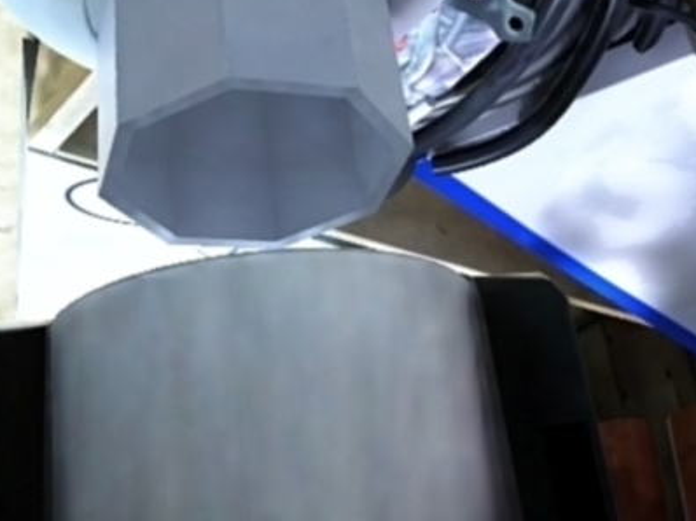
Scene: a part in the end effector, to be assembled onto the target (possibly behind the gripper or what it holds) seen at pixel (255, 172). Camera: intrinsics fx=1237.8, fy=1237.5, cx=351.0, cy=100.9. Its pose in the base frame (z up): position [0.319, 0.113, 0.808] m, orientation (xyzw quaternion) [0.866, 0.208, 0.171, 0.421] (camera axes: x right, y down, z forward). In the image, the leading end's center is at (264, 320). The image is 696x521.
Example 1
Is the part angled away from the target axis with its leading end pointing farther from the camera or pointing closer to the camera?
Closer
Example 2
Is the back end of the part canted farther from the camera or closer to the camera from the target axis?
Farther
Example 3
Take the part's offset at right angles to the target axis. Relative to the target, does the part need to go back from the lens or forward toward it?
Back from the lens, 2.2 mm.
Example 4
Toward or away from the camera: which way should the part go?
Away from the camera
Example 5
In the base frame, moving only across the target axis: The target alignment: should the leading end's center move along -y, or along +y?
-y
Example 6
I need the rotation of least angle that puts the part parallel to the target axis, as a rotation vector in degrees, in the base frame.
[-9, -5, 0]
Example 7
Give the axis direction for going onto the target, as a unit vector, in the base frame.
[0.00, 0.00, -1.00]
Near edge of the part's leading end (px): (257, 248)
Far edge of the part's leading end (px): (269, 373)
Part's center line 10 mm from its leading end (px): (275, 453)
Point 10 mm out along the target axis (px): (264, 277)
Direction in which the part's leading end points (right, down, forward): [-0.11, -0.89, 0.44]
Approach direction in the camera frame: [-0.12, -0.80, 0.59]
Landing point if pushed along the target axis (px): (249, 159)
